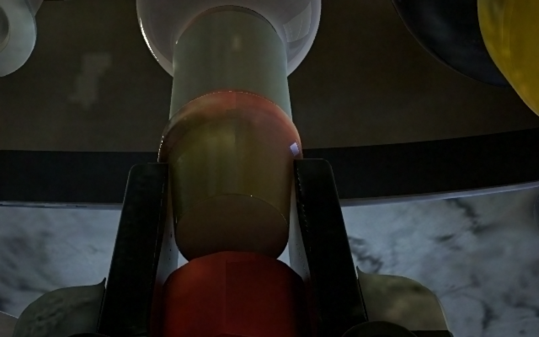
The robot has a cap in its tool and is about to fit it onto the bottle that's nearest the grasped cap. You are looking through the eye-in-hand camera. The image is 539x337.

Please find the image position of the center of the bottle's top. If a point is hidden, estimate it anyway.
[232, 237]
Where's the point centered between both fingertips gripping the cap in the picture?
[232, 197]
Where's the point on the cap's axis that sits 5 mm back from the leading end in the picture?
[234, 329]
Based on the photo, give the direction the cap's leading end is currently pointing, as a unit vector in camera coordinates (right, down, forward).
[-0.06, -0.62, 0.78]
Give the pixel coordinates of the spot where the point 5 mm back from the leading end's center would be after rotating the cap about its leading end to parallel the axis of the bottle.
[234, 329]
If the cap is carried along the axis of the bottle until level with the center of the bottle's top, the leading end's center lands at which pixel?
[233, 269]
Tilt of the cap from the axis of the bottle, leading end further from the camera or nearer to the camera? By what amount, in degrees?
nearer, 0.3°
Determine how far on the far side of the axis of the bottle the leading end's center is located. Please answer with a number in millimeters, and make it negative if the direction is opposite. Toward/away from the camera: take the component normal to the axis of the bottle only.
7.5
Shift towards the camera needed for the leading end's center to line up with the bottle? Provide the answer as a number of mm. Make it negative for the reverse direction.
7.5
